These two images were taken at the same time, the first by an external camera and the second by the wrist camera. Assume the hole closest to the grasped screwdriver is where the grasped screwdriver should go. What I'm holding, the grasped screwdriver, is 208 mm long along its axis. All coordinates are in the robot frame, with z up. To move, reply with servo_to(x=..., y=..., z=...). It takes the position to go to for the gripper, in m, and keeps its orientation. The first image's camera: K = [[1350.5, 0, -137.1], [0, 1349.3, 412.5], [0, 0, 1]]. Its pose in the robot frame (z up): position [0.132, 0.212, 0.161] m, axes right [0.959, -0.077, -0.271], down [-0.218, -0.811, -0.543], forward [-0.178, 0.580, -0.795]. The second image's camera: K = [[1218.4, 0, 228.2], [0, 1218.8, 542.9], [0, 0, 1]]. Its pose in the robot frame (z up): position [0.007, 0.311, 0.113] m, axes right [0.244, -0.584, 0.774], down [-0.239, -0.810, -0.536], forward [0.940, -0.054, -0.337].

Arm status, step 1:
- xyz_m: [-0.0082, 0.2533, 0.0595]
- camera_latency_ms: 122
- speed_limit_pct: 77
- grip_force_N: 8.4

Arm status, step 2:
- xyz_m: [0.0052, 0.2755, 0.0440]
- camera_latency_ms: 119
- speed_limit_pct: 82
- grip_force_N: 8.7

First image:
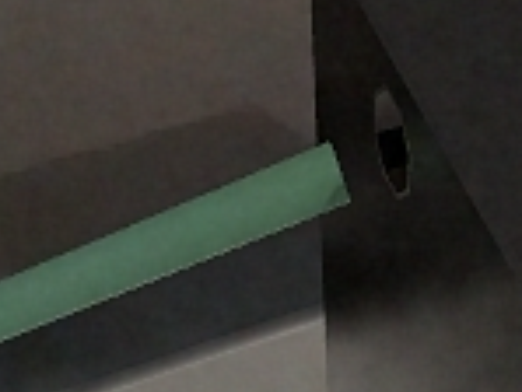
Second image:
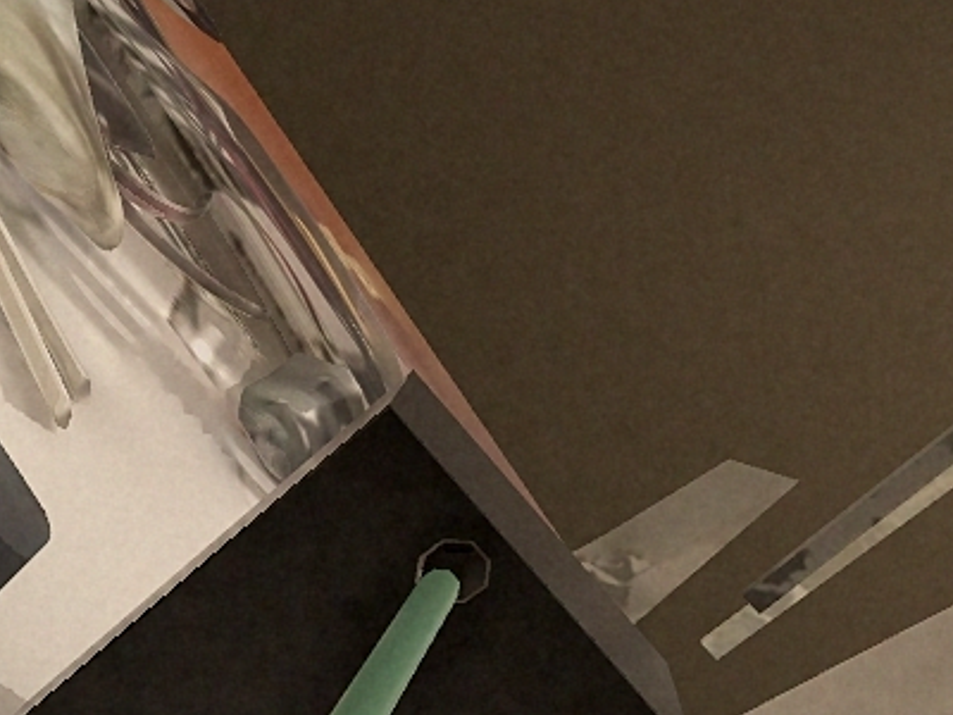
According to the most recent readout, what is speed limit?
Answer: 82%

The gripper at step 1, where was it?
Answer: [-0.0082, 0.2533, 0.0595]

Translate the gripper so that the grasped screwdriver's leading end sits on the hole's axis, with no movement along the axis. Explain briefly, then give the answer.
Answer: Now at [0.0052, 0.2755, 0.0440]
Move by [0.0000, -0.0001, 0.0017]
x: 0.0052 + 0.0000 = 0.0052
y: 0.2755 - 0.0001 = 0.2754
z: 0.0440 + 0.0017 = 0.0457
So: servo_to(x=0.0052, y=0.2754, z=0.0457)
